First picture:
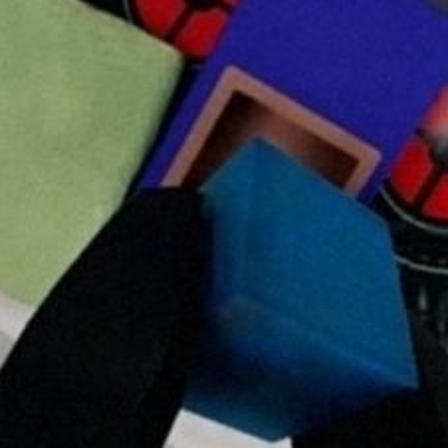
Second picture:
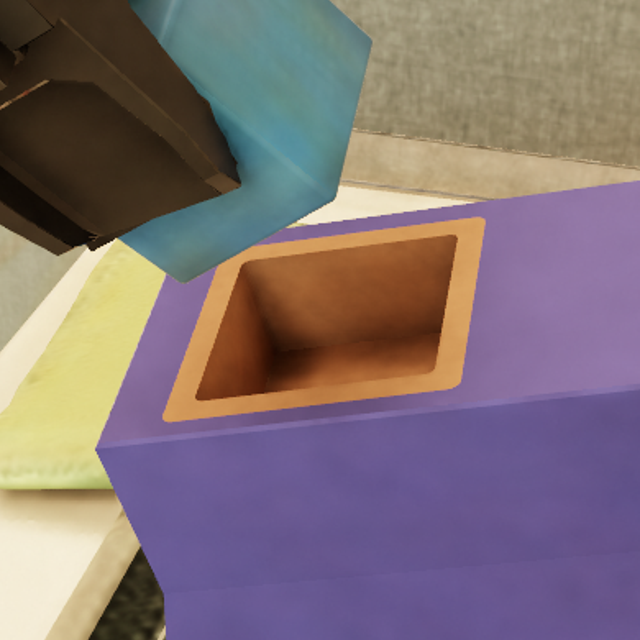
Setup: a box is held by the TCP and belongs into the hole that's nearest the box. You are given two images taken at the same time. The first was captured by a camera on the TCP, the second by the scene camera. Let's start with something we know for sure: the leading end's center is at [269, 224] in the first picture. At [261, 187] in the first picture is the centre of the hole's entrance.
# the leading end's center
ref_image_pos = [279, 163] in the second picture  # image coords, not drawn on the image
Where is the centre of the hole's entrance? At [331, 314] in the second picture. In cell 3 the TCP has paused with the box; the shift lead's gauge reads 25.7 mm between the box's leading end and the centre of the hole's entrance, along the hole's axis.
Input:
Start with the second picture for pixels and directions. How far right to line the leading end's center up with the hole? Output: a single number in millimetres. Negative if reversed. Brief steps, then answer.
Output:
Leading end at [279, 163], hole at [331, 314]
Gap along the axis ≈ 25.7 mm
Pushed straight in, it lands at [331, 316]
Its miss has a component of 1.1 px left
Scale that way ≈ 6.99 px/mm
Offset = 1.1 / 6.99 = 0.2 mm
So: 0.2

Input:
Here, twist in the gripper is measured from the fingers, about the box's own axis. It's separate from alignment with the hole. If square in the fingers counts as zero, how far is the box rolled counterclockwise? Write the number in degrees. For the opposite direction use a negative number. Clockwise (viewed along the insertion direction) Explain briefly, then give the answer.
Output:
Across its leading end, its midline runs from [206, 206] to [359, 117]
Square in the fingers, that would run from [204, 216] to [360, 106]
So it's rolled about 8° clockwise
So: -8

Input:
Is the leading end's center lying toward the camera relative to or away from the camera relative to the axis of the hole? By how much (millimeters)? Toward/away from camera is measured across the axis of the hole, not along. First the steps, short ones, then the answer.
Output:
The second picture: leading end at [279, 163], hole at [331, 314]
The first picture: leading end at [269, 224], hole at [261, 187]
Let g be the gap along the axis, d the offset away from the second picture's camera, and s the offset to the right in the second picture
s ≈ -0.2 mm
In the second picture it looks 21.2 mm out along the axis: 0.84 g + 0.55 d = 21.2
In the first picture it looks 0.4 mm across the axis (right is positive): -0.95 d + 0.32 s = 0.4
Solving: g = 25.6 mm, d = -0.5 mm
So: toward, 0.5 mm

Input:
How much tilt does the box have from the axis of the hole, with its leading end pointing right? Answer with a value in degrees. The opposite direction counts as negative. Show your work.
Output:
Leading end at [279, 163]
10 mm back along its center line: [224, 118]
If it were straight, that would be at [257, 97]
The difference has a component of 38.5 px left
At about 7.71 px/mm, that's 38.5 / 7.71 = 5.0 mm
Its rear end leans asin(5.0 / 10) = 30° that way, so its leading end points right
So: 30

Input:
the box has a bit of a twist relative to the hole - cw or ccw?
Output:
cw
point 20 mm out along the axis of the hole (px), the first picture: [265, 213]
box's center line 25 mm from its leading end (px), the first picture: [260, 356]
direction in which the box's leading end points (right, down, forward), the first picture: [0.08, -0.67, 0.74]
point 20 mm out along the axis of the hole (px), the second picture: [292, 196]
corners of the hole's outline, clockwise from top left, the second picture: [242, 261], [459, 232], [433, 374], [193, 401]
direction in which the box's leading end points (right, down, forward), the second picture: [0.65, 0.50, 0.57]
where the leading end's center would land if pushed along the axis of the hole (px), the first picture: [263, 188]

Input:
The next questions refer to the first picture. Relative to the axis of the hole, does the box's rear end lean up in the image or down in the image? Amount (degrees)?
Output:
down, 29 deg
